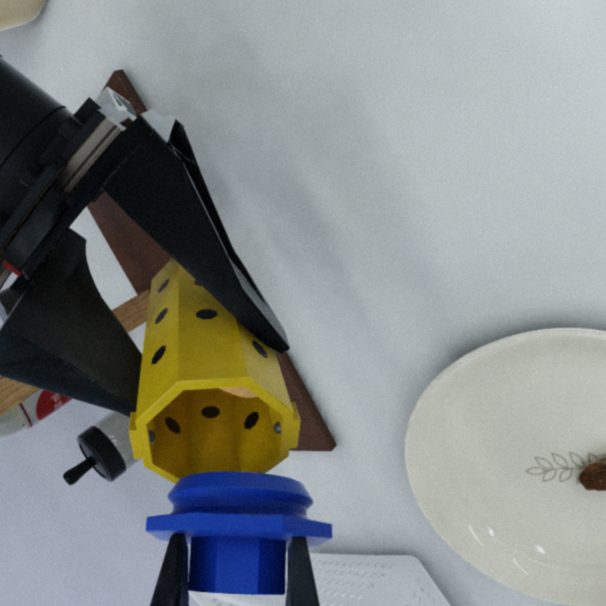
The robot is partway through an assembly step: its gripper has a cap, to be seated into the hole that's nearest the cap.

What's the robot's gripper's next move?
Tilt the cap's rear end 10 degrees right and 28 degrees toward the camera, pivoting on its leading end. Move the cap 5.4 mm left. Then push it straight in.
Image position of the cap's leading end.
[240, 486]
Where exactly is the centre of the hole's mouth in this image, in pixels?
[216, 441]
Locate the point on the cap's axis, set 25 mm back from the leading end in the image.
[237, 578]
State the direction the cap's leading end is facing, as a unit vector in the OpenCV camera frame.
[0.04, -0.88, 0.48]
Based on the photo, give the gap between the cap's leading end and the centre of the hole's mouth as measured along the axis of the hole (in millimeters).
18.7 mm
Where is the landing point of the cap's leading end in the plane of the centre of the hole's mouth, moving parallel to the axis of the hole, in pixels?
[233, 439]
